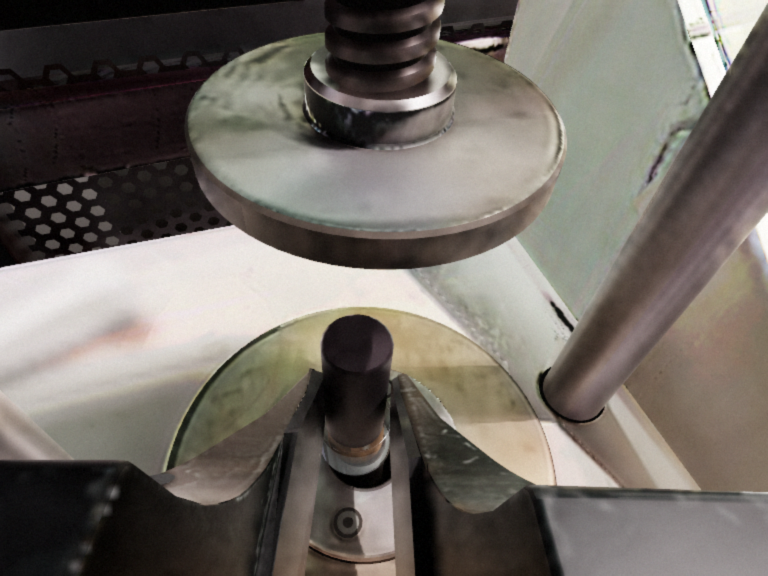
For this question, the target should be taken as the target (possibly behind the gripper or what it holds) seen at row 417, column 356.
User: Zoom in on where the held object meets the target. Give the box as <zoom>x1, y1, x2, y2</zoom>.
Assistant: <zoom>230, 310, 440, 520</zoom>
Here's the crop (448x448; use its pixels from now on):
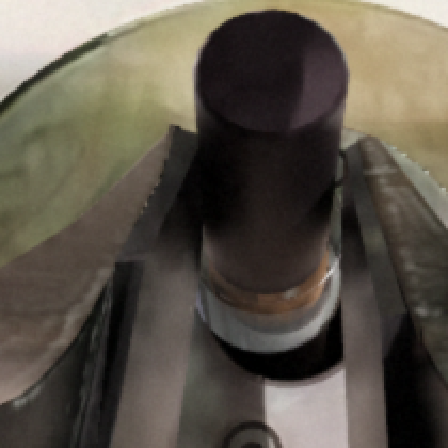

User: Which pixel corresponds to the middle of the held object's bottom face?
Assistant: [266, 236]

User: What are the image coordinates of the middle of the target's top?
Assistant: [268, 230]

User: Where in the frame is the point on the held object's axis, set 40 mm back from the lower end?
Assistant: [270, 91]

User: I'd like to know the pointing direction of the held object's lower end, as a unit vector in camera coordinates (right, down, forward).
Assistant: [-0.06, 0.63, 0.77]

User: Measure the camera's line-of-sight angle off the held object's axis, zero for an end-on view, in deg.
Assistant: 24°

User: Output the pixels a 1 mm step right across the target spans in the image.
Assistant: 6.7

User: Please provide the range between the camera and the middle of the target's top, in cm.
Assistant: 16.3 cm

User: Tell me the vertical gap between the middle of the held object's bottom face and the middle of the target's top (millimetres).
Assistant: 2.3 mm

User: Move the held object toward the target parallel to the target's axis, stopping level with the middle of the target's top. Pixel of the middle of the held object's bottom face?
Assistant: [266, 243]

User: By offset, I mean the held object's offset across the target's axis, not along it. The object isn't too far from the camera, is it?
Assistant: No, it isn't.

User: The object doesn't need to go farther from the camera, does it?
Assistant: Yes, it does.

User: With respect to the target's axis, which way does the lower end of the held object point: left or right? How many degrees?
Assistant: 0°

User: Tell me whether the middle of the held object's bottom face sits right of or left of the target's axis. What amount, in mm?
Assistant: Left, 0.3 mm
